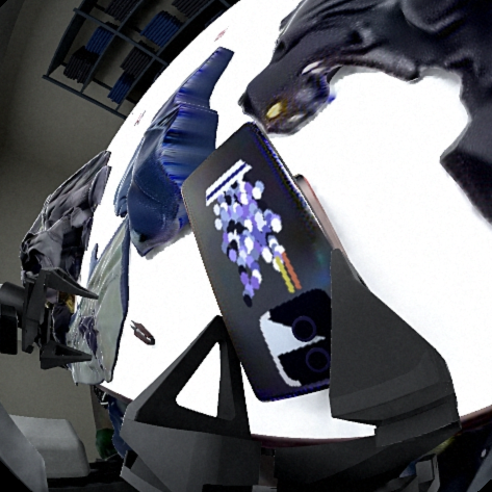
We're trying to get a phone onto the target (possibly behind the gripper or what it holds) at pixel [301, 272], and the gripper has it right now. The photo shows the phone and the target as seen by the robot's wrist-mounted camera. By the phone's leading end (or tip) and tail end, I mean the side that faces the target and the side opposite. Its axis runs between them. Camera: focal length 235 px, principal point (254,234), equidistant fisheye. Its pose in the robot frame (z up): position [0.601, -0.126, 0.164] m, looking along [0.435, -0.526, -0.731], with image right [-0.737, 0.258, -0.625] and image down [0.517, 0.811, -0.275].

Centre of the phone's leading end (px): (263,254)
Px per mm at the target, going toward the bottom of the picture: 1.4
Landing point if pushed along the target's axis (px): (302,268)

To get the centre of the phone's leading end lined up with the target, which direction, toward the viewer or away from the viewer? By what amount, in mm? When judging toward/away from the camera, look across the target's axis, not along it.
Away, 0.1 mm

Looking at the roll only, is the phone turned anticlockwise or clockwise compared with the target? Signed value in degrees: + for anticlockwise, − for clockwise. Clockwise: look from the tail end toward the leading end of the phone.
1

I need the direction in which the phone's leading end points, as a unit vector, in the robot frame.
[0.01, -0.18, -0.98]

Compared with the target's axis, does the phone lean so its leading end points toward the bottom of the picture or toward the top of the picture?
Up

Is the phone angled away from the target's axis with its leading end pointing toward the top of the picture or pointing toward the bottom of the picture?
Up

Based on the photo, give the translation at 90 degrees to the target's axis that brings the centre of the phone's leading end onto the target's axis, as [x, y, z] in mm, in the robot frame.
[2.3, 2.2, 0.0]

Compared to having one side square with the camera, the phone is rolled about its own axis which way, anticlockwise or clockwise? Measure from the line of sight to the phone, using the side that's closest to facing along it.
Anticlockwise

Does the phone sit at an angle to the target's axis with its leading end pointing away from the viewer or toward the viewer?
Away

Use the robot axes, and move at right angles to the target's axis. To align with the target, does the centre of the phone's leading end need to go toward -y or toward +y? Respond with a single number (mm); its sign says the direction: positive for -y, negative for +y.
-2.2
